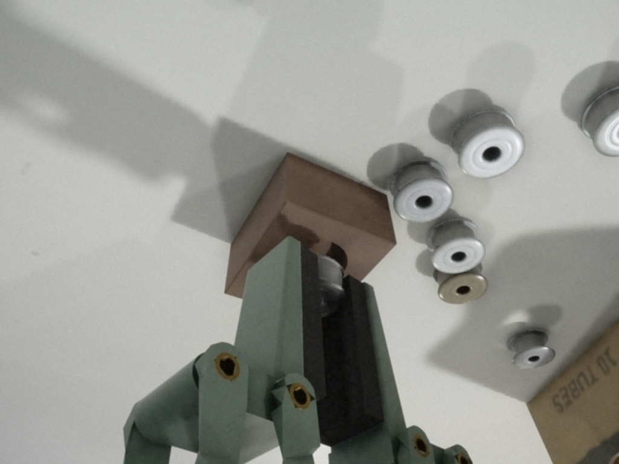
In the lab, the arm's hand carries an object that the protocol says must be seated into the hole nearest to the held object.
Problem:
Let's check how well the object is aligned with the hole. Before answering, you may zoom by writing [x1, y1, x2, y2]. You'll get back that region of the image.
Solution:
[240, 210, 370, 340]
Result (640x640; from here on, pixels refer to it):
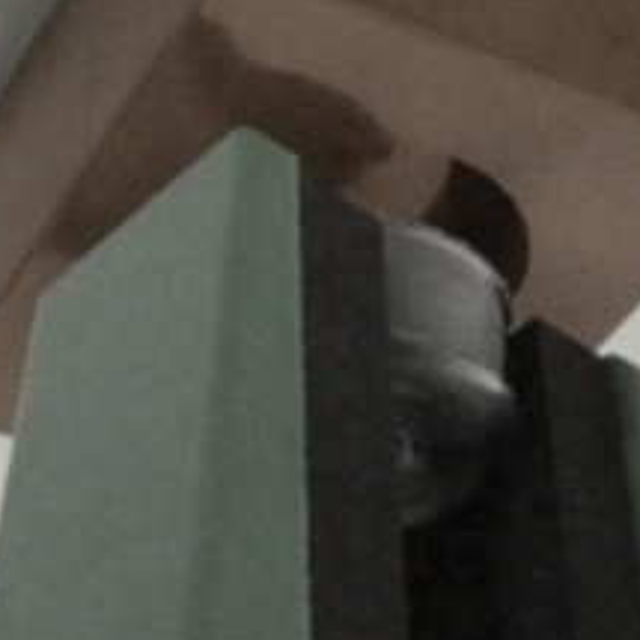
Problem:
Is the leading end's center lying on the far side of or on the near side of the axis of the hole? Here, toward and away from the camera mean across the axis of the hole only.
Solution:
near side
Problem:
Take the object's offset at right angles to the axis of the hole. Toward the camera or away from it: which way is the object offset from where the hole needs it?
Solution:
Toward
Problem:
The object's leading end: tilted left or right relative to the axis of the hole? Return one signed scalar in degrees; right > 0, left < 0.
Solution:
0
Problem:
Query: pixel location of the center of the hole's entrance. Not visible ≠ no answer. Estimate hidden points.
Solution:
[364, 257]
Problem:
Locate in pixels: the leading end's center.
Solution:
[354, 314]
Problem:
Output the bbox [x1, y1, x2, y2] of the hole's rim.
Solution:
[198, 141, 530, 363]
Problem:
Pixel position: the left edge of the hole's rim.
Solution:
[198, 262]
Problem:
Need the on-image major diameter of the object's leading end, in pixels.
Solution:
312
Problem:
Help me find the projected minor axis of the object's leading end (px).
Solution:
203
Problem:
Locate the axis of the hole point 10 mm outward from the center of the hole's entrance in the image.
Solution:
[367, 362]
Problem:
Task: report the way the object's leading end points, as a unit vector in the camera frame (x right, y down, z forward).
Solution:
[-0.02, -0.70, 0.71]
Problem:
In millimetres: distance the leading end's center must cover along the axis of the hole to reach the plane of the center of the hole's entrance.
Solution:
8 mm
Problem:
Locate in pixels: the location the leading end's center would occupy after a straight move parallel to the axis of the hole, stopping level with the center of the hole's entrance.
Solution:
[352, 225]
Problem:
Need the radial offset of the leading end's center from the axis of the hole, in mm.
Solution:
4
